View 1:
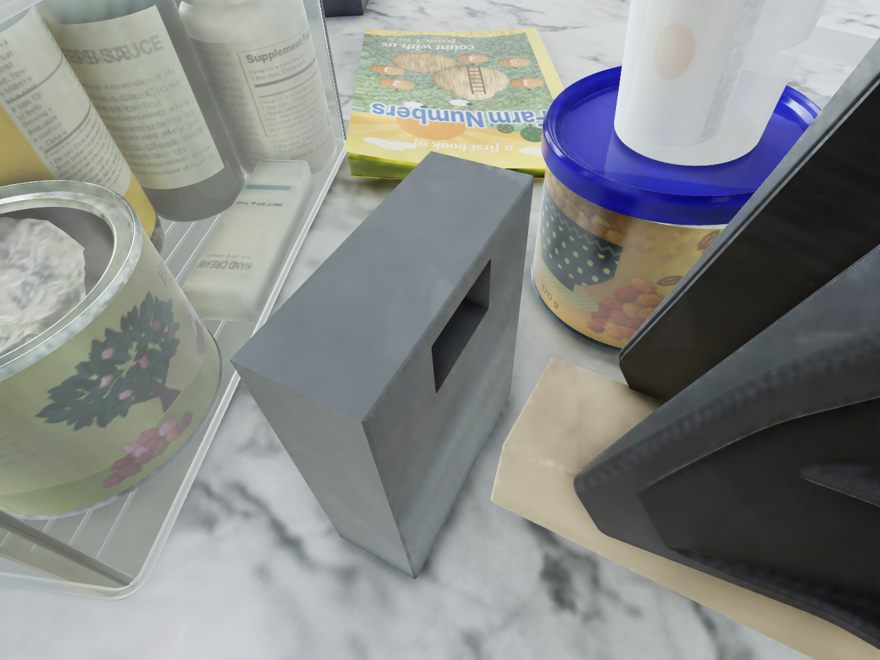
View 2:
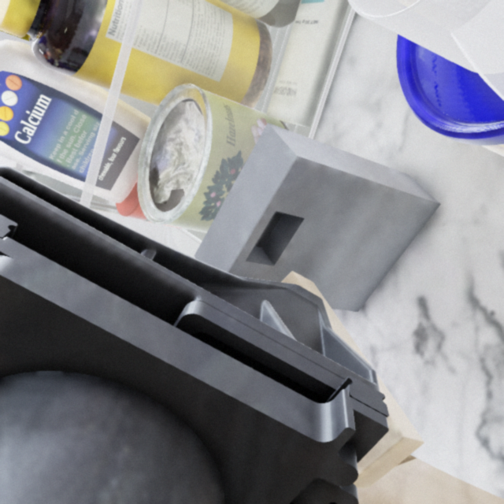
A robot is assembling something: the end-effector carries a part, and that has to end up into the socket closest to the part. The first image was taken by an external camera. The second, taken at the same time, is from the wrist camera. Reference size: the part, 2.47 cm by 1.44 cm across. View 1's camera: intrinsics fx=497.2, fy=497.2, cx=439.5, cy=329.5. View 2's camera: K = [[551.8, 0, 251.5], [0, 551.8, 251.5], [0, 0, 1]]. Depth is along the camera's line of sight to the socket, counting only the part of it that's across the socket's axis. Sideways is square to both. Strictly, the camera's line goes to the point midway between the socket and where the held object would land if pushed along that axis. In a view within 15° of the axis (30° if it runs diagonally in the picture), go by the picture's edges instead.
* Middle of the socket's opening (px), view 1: [463, 325]
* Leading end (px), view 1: [522, 424]
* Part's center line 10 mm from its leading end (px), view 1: [577, 448]
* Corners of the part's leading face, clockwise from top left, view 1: [551, 355], [536, 410], [489, 501], [502, 444]
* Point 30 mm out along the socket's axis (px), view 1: [612, 379]
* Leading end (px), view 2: [281, 297]
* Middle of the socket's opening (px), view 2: [274, 239]
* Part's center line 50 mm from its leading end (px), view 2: [344, 398]
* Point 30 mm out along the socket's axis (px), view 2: [308, 289]
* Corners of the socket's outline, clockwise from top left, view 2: [275, 211], [304, 218], [273, 266], [245, 261]
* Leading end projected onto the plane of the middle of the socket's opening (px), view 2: [262, 267]
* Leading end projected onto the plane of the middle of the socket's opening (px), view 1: [430, 386]

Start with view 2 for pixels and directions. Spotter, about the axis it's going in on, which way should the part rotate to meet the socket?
Counterclockwise

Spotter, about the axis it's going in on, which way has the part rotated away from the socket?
Clockwise

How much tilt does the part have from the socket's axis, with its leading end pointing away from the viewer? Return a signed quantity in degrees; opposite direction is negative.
0

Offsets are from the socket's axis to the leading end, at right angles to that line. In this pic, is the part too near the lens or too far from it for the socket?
Too far

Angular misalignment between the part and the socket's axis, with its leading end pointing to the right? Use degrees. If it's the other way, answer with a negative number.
0
